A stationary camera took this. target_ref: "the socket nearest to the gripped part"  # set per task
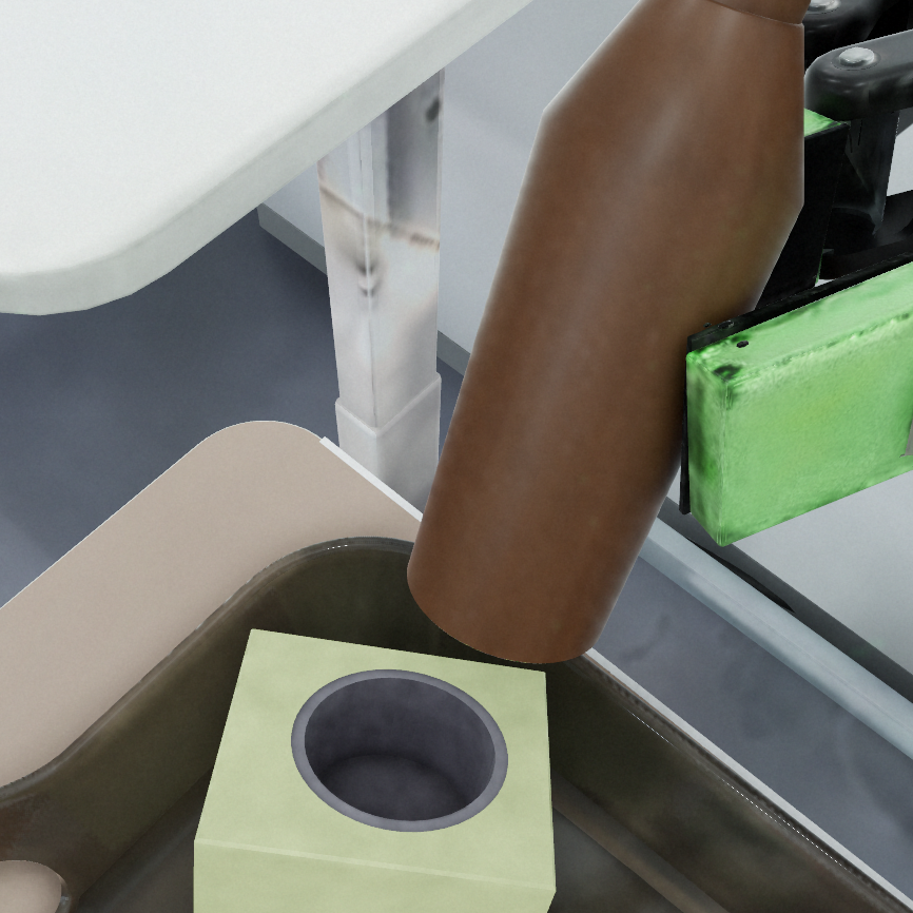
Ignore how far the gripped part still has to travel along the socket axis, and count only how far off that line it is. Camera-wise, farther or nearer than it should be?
Nearer

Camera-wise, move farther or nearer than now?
Farther

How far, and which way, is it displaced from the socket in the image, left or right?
10.2 mm right

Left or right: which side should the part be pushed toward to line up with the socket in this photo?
left

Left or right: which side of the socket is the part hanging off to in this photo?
right

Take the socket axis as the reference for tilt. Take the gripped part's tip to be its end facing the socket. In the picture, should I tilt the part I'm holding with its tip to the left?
No

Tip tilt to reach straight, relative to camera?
2° away from the camera.
